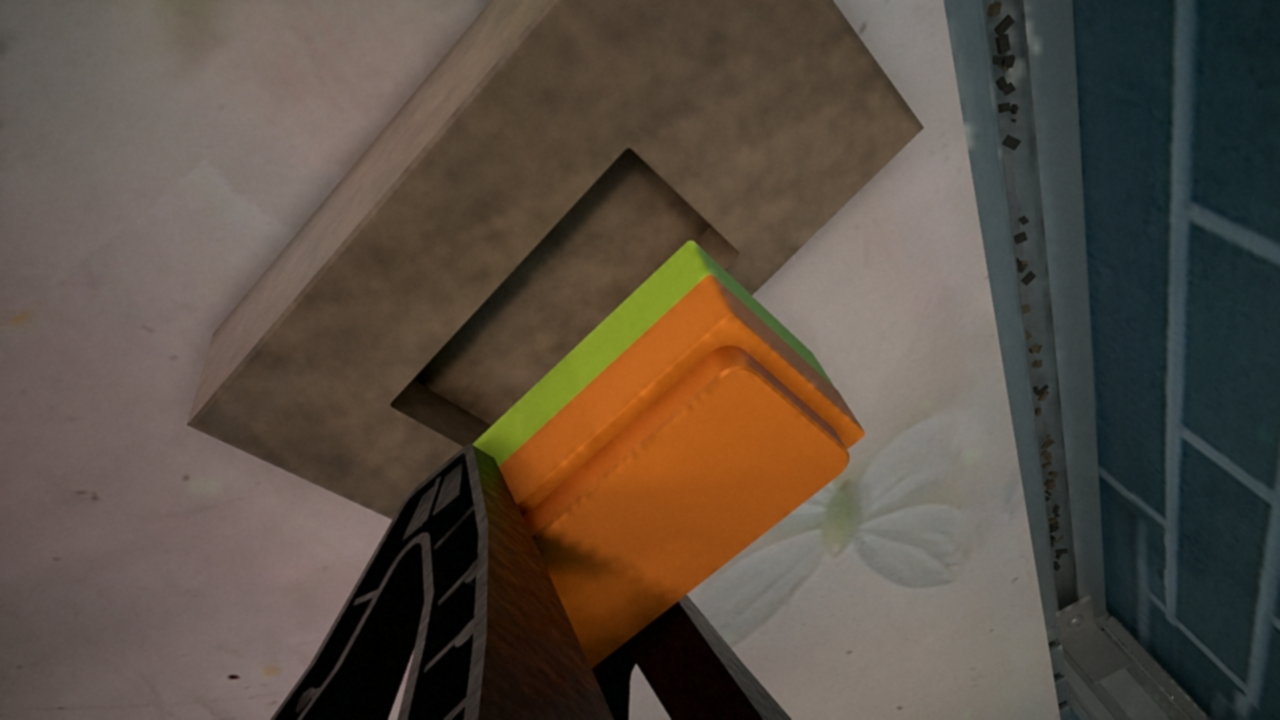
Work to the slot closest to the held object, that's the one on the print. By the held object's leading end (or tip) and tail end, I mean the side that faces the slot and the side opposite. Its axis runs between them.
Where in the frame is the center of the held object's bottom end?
(607, 432)

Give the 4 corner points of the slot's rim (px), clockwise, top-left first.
(628, 145), (741, 253), (517, 476), (388, 405)

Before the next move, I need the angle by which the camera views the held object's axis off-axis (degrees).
40

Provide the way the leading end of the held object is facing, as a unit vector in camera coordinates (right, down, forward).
[-0.19, -0.55, 0.81]

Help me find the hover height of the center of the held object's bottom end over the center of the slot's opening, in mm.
29.1

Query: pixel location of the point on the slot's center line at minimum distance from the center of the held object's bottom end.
(605, 421)

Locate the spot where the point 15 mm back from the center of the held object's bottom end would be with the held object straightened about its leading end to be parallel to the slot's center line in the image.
(633, 495)

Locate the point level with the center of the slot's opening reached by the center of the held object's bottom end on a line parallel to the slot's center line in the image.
(569, 339)

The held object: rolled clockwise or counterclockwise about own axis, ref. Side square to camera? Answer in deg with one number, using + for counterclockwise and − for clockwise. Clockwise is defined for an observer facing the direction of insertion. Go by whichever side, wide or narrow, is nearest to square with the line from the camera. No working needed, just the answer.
33

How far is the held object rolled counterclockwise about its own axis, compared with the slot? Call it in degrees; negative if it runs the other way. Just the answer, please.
0

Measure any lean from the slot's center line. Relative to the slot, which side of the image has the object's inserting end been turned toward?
Right

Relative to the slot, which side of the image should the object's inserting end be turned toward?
Left

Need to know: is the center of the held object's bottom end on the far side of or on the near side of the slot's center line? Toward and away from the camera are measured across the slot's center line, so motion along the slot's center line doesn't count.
far side

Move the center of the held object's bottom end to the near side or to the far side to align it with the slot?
near side
